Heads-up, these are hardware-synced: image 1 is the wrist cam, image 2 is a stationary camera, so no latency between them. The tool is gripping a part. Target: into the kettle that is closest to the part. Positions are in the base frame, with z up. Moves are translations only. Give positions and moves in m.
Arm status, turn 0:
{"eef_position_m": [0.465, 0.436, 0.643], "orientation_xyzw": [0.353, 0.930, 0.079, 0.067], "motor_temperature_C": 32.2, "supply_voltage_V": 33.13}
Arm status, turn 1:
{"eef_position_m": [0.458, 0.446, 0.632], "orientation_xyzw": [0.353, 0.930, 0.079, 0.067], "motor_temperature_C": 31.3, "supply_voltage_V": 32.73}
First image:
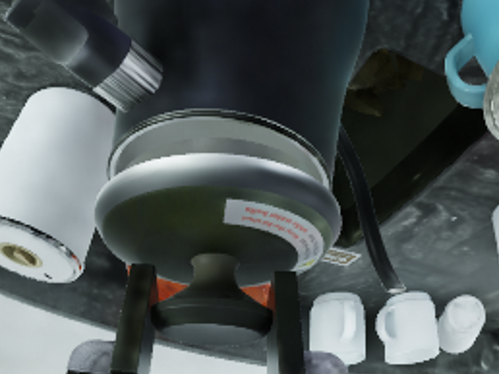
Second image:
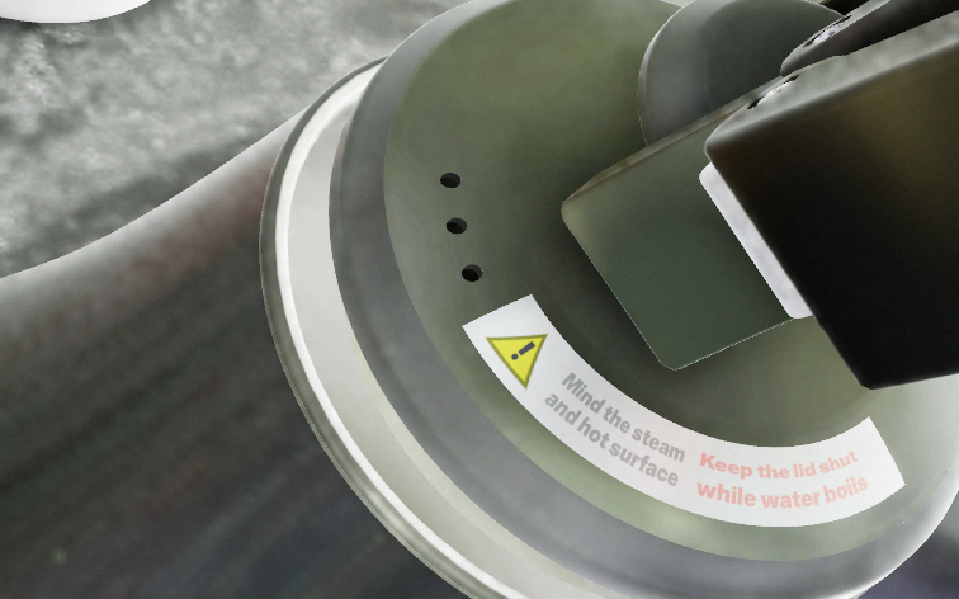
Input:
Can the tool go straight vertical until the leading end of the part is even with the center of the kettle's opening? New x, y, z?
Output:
[0.458, 0.446, 0.628]
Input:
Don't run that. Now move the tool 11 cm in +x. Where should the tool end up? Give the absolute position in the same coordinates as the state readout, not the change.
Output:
[0.568, 0.446, 0.632]
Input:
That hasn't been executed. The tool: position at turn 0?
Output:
[0.465, 0.436, 0.643]
